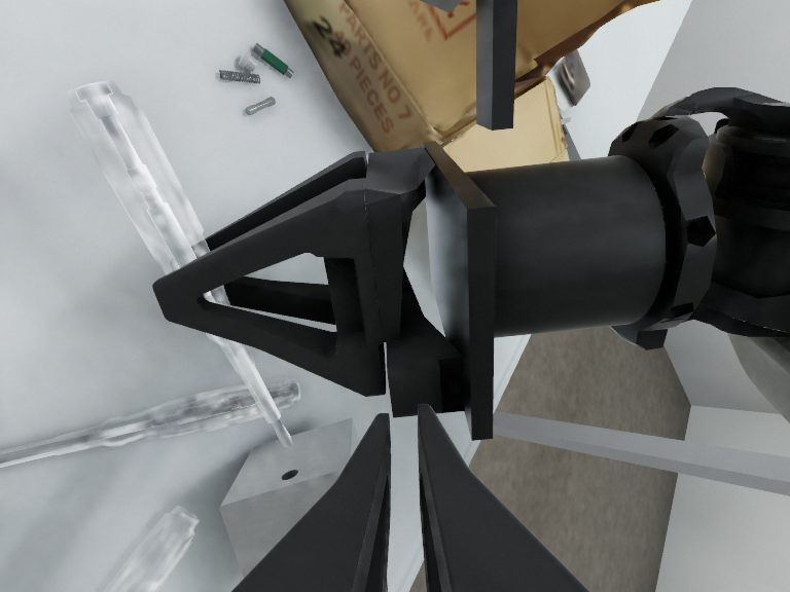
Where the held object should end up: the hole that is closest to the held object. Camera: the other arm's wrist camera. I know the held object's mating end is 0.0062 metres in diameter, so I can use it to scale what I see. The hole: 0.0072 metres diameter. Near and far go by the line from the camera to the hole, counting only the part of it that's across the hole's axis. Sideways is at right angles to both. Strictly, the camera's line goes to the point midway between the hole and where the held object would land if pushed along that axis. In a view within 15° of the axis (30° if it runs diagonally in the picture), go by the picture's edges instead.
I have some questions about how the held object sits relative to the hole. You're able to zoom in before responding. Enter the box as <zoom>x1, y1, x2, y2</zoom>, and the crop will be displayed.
<zoom>200, 340, 340, 480</zoom>
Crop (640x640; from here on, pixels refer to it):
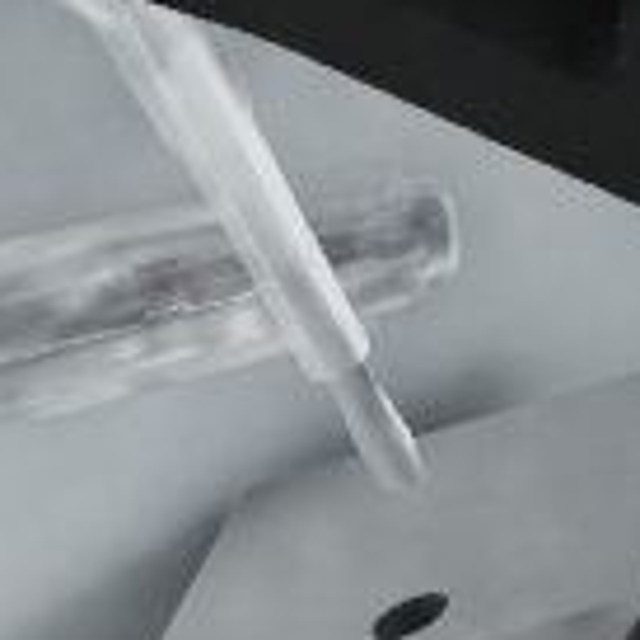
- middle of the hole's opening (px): (409, 616)
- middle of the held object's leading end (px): (407, 484)
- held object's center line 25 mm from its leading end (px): (301, 291)
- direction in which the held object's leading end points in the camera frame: [0.27, 0.85, 0.45]
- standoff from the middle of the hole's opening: 9.7 mm
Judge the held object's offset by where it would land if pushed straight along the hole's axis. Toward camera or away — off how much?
5.6 mm away from the camera.
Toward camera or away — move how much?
5.6 mm toward the camera.
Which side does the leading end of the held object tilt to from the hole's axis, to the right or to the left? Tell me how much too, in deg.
8° right
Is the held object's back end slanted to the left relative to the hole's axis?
yes
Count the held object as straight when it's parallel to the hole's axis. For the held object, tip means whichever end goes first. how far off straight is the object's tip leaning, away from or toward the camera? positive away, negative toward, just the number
+18°
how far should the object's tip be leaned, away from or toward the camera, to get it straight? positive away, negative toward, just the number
-18°
